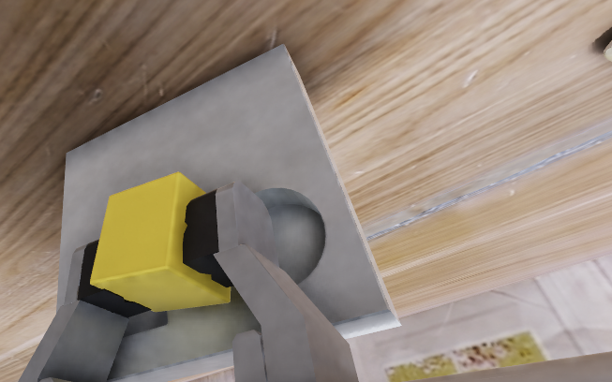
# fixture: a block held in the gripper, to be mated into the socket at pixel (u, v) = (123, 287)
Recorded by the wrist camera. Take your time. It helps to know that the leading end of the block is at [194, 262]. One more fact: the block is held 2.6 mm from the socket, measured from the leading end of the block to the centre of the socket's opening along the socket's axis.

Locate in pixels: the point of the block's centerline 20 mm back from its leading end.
[146, 234]
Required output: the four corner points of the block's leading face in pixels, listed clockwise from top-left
[165, 230], [234, 213], [231, 303], [154, 313]
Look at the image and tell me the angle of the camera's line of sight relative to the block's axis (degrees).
43°
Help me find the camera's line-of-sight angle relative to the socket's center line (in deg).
41°
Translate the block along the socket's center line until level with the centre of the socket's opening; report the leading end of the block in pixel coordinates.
[199, 265]
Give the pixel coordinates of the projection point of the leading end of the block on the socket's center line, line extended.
[118, 285]
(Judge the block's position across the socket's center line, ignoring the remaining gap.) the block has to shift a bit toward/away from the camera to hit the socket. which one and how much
away, 21.7 mm
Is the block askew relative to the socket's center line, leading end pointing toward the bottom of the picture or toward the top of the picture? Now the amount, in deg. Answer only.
down, 1°
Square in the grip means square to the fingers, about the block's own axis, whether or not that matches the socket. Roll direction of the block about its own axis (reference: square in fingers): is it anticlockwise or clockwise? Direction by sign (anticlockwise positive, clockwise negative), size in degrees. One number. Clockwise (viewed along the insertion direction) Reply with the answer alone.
-7
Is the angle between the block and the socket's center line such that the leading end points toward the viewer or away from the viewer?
toward
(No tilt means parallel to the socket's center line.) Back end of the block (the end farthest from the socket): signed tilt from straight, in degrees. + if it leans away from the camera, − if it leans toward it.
9°
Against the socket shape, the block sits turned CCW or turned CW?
CW
